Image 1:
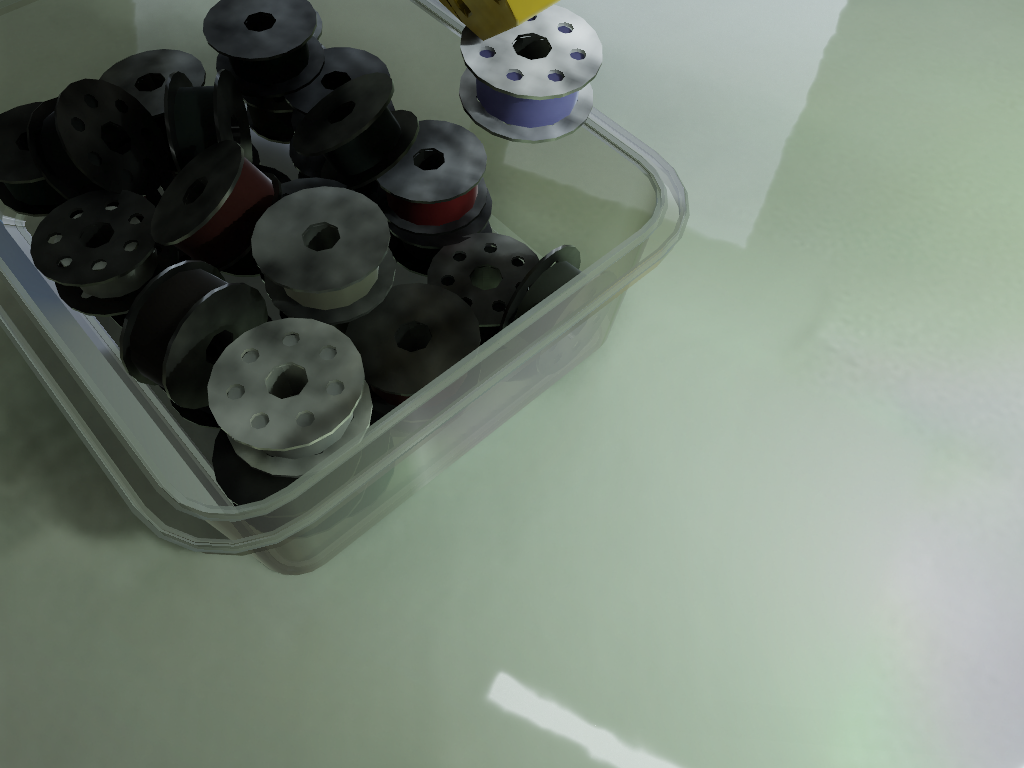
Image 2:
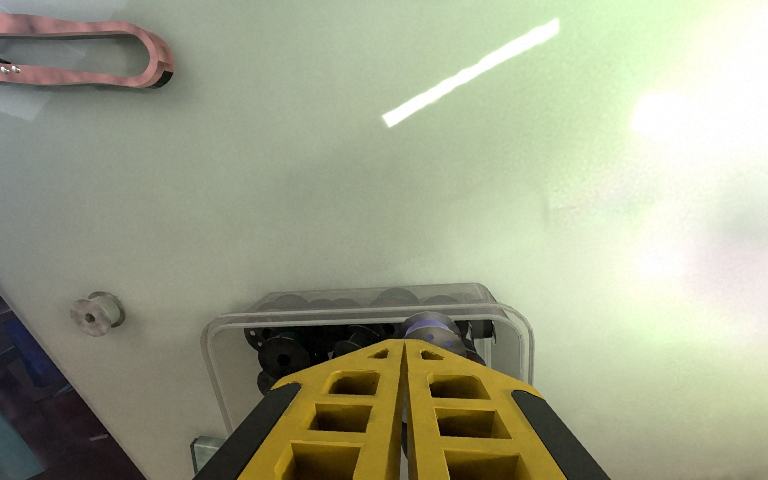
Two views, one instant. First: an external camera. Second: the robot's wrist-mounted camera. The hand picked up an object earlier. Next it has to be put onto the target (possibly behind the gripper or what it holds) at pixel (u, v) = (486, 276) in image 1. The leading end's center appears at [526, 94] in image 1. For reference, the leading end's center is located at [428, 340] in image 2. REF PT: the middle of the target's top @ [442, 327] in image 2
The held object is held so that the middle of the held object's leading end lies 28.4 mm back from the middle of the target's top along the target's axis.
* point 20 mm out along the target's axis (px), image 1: [485, 195]
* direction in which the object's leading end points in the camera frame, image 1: [-0.08, 0.48, 0.87]
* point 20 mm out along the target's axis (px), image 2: [446, 358]
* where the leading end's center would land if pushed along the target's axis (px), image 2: [427, 298]
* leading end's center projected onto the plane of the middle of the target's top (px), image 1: [520, 221]
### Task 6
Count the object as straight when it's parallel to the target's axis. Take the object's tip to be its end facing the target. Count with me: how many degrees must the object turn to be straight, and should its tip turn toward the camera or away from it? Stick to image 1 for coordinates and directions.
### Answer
3 degrees, toward the camera.
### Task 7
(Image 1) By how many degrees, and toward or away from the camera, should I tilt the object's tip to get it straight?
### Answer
3 degrees, toward the camera.
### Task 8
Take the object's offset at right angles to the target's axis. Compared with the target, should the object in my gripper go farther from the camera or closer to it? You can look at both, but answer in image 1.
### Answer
It should go closer to the camera.
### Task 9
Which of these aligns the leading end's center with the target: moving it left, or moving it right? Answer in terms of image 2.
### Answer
right
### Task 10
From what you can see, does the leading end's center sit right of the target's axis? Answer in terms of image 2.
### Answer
no
